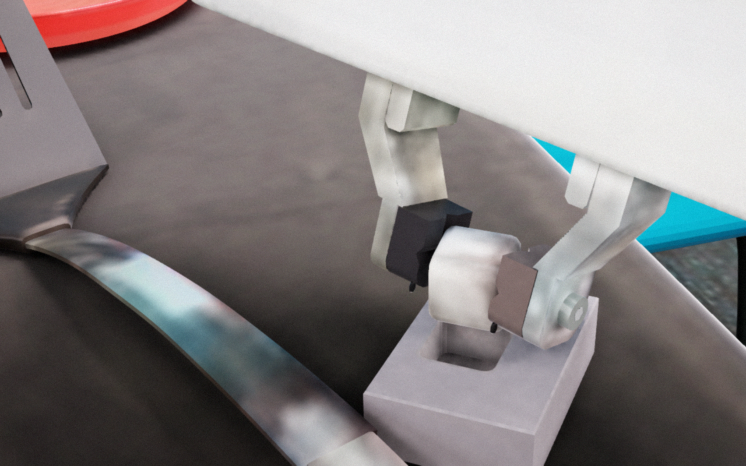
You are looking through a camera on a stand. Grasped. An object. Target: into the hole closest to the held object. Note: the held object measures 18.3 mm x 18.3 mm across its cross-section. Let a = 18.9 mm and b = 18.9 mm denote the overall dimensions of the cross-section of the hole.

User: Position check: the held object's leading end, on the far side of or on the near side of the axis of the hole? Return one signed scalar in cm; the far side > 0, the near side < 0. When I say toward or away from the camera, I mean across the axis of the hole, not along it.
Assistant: -0.14
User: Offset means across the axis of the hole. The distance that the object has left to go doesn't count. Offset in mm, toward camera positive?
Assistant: 1.4 mm
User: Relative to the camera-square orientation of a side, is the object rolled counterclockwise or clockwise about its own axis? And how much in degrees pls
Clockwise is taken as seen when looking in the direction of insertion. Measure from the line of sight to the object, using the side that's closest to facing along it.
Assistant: 14 deg clockwise
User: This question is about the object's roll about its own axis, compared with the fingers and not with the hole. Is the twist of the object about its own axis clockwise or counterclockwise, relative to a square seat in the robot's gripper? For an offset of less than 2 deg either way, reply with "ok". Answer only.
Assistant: Counterclockwise
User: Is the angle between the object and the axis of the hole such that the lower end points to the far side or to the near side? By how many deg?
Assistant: 5 deg to the far side
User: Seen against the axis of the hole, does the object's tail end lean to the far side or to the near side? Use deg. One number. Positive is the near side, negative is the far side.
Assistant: 5
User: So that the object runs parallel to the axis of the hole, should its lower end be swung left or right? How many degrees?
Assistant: 0 deg
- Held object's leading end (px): [473, 309]
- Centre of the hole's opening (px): [466, 343]
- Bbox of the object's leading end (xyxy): [427, 281, 518, 338]
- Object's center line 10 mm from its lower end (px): [474, 275]
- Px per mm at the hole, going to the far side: 2.4
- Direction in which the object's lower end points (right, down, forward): [0.03, 0.82, 0.57]
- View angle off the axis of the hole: 55 deg
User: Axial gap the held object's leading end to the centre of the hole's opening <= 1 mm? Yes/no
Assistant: No
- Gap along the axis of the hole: 1.08 cm
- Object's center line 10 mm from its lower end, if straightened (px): [474, 273]
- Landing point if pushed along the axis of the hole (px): [472, 346]
